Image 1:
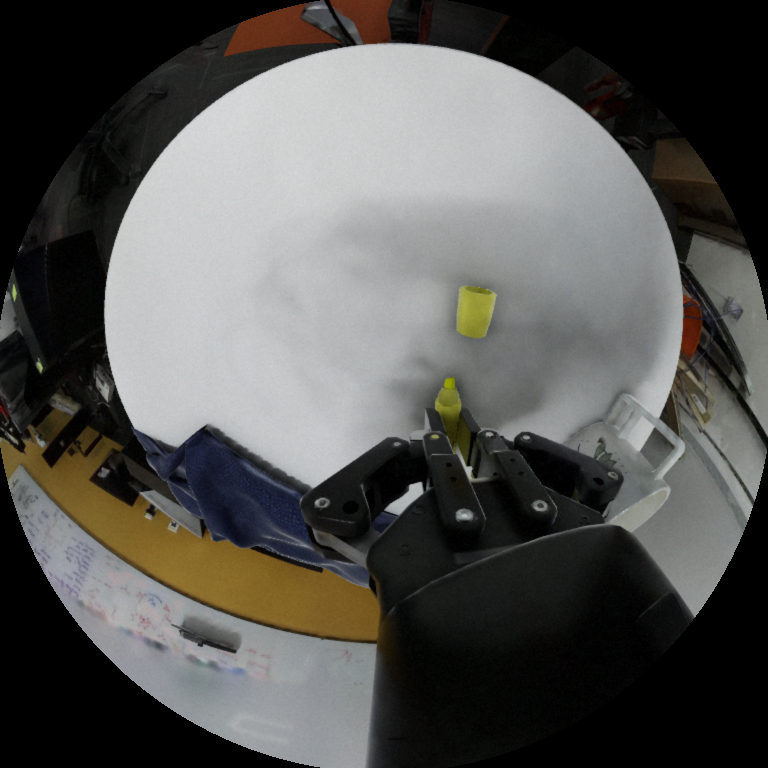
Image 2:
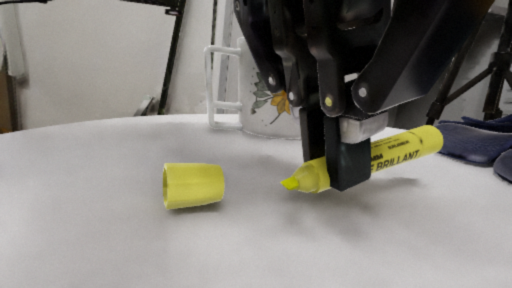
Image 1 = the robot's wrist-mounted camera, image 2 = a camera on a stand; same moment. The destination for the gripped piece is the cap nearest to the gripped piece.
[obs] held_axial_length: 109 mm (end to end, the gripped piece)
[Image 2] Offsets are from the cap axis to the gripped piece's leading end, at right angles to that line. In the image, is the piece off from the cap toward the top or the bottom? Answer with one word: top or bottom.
bottom
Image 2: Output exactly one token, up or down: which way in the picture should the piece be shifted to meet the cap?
up
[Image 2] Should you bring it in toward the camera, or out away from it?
Out away from it
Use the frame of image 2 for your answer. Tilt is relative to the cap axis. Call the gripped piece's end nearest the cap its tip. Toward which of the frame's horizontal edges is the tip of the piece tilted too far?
Toward the bottom edge
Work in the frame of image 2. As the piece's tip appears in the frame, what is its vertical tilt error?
Tip tilted down
